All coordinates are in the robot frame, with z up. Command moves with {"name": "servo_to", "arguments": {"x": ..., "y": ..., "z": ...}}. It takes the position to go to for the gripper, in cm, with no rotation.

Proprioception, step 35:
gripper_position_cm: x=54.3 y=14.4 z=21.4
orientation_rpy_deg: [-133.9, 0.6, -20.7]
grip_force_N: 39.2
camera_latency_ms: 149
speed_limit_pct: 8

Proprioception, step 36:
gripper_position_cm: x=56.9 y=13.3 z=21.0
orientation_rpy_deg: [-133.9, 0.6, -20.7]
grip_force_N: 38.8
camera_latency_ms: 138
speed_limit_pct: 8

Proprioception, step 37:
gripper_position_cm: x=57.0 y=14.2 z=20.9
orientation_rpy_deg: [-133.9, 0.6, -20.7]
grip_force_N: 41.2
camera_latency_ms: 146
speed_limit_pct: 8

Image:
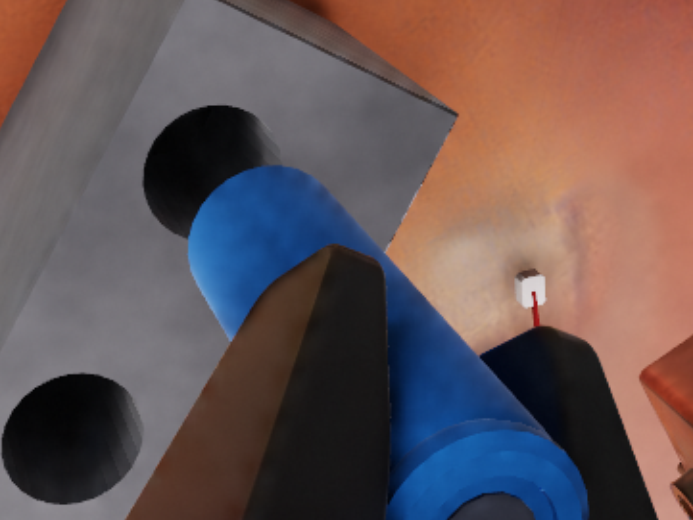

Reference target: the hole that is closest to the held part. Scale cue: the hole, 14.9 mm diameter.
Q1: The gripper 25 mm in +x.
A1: {"name": "servo_to", "arguments": {"x": 59.5, "y": 14.2, "z": 20.9}}
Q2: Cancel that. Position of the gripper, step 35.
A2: x=54.3 y=14.4 z=21.4
